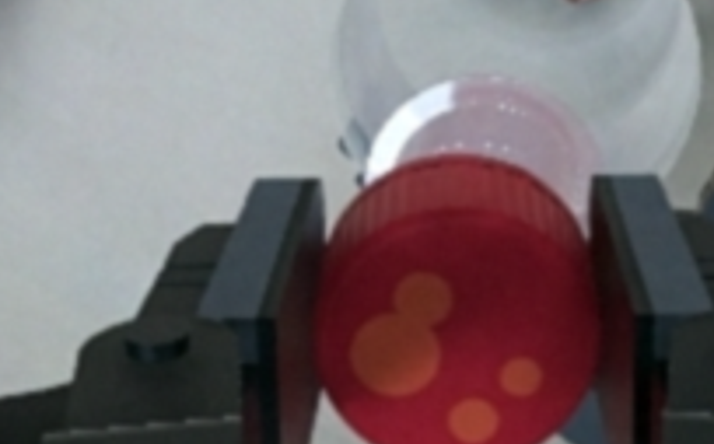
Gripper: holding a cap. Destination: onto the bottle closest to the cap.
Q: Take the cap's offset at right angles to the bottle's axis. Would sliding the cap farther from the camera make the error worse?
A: No
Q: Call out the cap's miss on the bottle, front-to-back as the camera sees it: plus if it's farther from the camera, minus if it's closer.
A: -4.8 mm
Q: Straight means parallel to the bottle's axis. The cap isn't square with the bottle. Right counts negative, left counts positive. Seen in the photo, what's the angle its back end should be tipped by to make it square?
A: 5.7°
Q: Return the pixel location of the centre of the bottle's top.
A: [474, 235]
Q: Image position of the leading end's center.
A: [456, 279]
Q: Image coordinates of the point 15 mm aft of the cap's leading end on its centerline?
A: [458, 344]
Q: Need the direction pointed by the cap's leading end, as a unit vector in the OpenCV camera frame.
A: [-0.02, -0.24, 0.97]
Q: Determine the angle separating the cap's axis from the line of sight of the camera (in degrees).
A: 24.7°
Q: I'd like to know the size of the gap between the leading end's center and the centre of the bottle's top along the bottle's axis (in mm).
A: 24.1 mm
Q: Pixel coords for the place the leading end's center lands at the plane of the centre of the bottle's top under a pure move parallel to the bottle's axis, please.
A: [473, 198]
